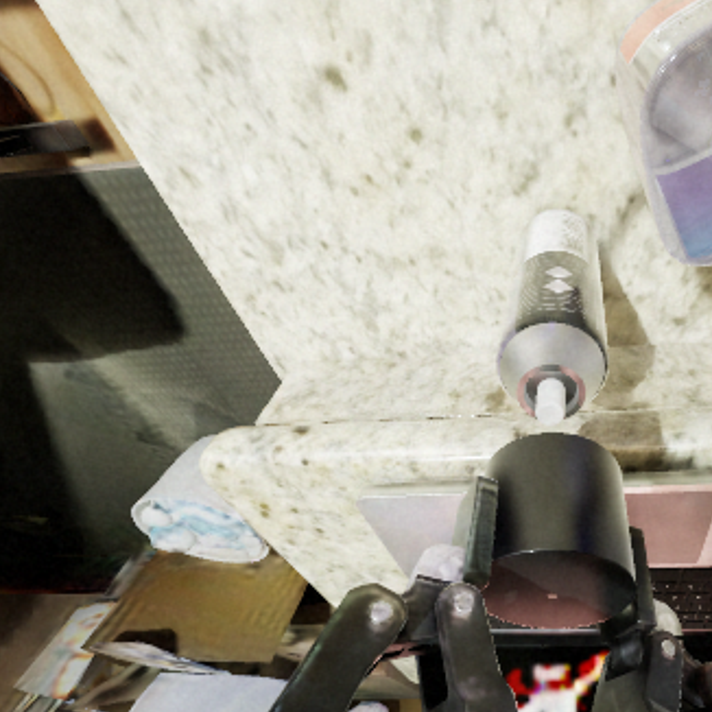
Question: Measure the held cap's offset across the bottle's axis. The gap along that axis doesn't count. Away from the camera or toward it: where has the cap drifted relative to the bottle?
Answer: Away from it

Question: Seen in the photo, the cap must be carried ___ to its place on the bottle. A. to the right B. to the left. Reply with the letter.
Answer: B

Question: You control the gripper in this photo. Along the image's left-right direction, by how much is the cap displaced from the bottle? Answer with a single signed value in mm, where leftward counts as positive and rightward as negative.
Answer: -1.8 mm
